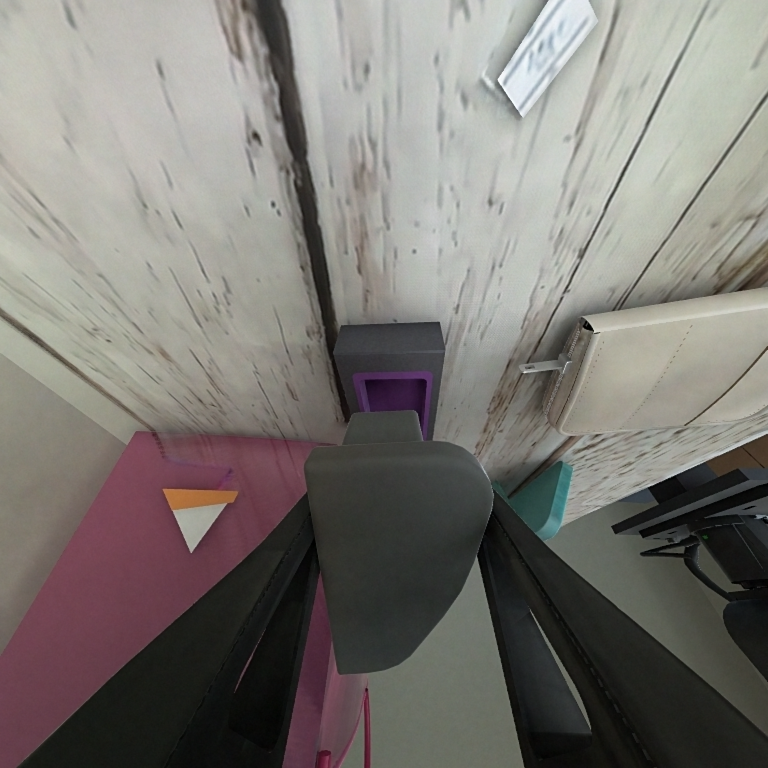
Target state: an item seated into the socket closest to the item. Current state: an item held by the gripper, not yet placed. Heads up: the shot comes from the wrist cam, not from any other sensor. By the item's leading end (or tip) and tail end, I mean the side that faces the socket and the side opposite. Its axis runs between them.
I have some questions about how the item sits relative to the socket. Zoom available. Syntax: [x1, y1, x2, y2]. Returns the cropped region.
[170, 250, 570, 650]
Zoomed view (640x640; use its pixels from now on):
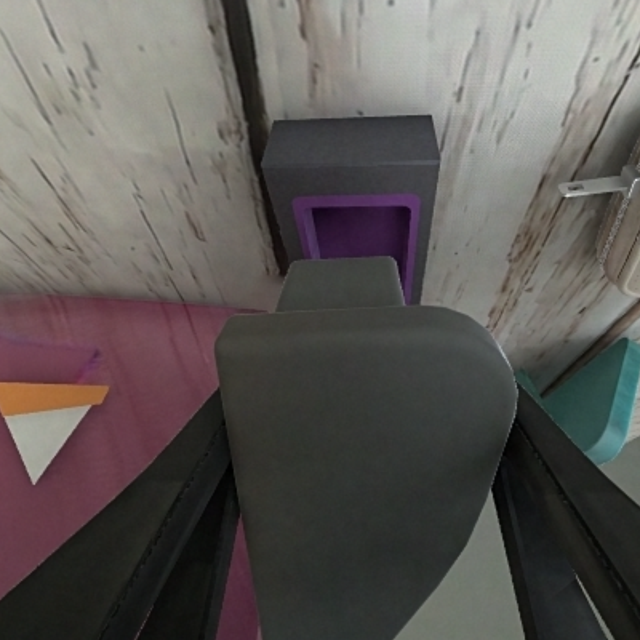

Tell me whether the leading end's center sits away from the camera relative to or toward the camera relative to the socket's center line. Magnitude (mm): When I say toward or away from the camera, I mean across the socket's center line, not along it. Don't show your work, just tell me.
0.0 mm

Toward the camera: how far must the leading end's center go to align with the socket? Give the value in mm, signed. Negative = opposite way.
0.0

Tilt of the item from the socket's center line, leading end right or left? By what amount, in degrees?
1° left

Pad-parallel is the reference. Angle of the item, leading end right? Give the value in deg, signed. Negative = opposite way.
-1

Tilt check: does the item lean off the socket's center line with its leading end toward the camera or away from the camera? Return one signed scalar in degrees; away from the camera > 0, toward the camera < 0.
+26

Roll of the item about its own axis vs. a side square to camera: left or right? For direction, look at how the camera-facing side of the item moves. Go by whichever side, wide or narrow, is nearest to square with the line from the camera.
left

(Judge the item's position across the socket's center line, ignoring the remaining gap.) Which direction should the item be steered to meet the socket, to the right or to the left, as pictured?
It should be steered to the right.
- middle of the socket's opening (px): (359,268)
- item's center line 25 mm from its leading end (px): (347,398)
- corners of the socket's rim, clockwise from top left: (300,207), (411,205), (402,313), (323,312)
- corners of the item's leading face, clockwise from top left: (290,258), (394,254), (398,415), (310,417)
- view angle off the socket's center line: 55°
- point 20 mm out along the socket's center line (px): (358,311)
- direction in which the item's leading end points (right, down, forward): [0.03, -0.35, 0.94]
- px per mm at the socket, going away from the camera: 1.4
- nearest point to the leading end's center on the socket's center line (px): (358,343)
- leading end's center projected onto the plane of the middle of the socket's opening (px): (351,268)
